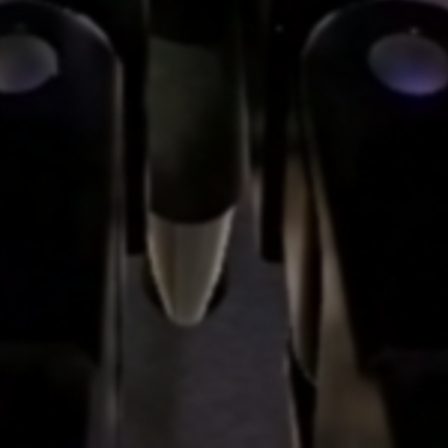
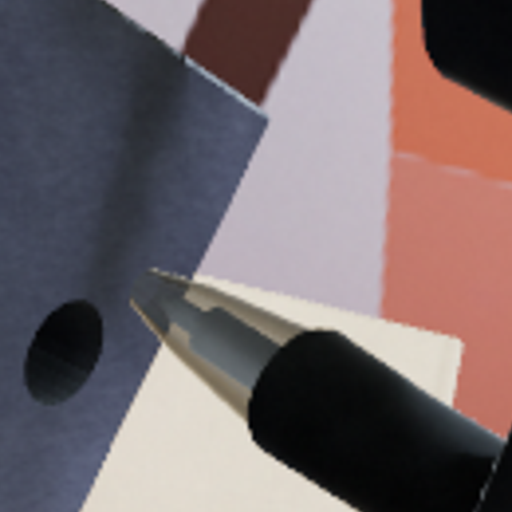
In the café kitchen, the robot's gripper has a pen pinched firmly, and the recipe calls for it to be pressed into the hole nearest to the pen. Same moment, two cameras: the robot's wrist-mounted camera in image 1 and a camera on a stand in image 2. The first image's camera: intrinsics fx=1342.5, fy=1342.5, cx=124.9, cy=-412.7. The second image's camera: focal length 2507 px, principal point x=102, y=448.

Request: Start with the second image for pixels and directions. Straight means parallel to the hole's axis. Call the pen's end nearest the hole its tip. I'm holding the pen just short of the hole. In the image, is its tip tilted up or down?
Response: Up

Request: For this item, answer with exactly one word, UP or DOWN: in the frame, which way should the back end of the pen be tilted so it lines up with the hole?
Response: UP

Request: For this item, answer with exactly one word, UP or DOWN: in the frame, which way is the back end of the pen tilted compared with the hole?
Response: DOWN

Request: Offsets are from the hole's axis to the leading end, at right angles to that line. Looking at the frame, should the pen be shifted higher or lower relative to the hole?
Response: Lower

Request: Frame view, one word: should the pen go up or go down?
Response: down

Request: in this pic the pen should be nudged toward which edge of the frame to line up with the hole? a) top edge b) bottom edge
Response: b

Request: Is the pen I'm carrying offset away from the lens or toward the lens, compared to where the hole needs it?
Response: It's offset toward the lens.

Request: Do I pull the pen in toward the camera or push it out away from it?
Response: Push it out away from the camera, 3.0 mm.

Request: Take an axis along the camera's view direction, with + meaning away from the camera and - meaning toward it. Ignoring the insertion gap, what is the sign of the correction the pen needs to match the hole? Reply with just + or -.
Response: +

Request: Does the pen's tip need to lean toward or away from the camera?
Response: It needs to lean away from the camera.

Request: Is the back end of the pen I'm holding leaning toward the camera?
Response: No.

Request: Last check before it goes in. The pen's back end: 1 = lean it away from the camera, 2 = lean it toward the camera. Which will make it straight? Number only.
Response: 2
